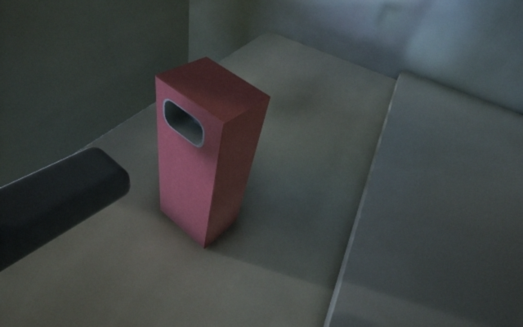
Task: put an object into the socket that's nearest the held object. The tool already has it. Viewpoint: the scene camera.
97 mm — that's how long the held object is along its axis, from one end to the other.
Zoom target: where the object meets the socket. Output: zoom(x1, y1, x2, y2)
zoom(0, 0, 310, 310)
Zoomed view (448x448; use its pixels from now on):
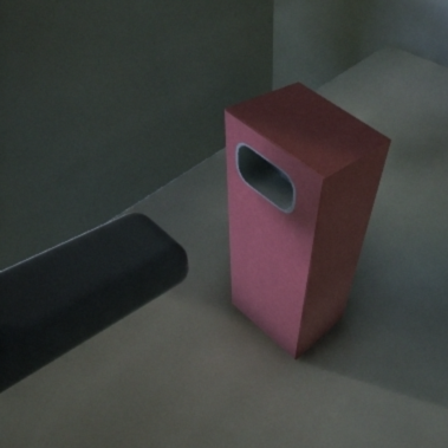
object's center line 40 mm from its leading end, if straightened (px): [7, 327]
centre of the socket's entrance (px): [264, 178]
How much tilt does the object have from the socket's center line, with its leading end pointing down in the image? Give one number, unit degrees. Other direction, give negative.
0
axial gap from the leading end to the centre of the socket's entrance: 33.2 mm
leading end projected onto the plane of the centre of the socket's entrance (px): [259, 191]
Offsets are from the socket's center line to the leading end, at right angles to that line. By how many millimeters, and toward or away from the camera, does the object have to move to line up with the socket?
6.7 mm toward the camera.
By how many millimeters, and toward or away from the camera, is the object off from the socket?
6.7 mm away from the camera.
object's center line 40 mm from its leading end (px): [7, 326]
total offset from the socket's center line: 7.4 mm
